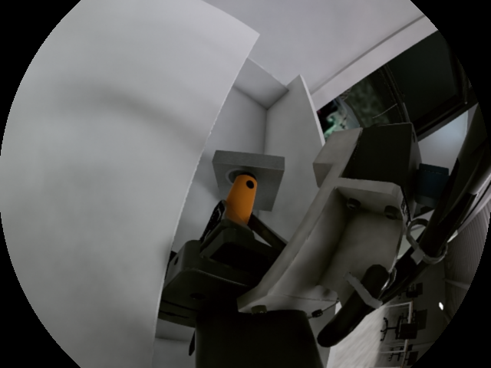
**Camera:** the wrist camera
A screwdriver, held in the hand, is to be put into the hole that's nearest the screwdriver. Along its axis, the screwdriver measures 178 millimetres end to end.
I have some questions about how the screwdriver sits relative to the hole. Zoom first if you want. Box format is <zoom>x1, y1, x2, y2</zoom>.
<zoom>190, 120, 290, 220</zoom>
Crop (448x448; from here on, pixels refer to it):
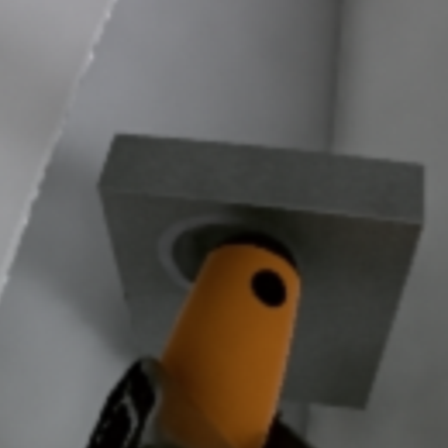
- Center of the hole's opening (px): (229, 260)
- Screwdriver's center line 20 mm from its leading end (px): (236, 324)
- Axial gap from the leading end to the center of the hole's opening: 1.6 mm
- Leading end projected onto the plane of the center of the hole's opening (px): (259, 249)
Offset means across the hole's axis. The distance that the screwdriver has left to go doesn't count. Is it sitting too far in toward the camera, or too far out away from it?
Too far in toward the camera
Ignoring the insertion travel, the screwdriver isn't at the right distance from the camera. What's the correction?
Move it farther from the camera.
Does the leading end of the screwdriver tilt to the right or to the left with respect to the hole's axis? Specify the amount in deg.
Right, 7.2 deg
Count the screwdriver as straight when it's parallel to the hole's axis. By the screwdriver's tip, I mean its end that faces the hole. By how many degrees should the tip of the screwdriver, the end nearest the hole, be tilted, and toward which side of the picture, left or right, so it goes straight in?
7.2° to the left
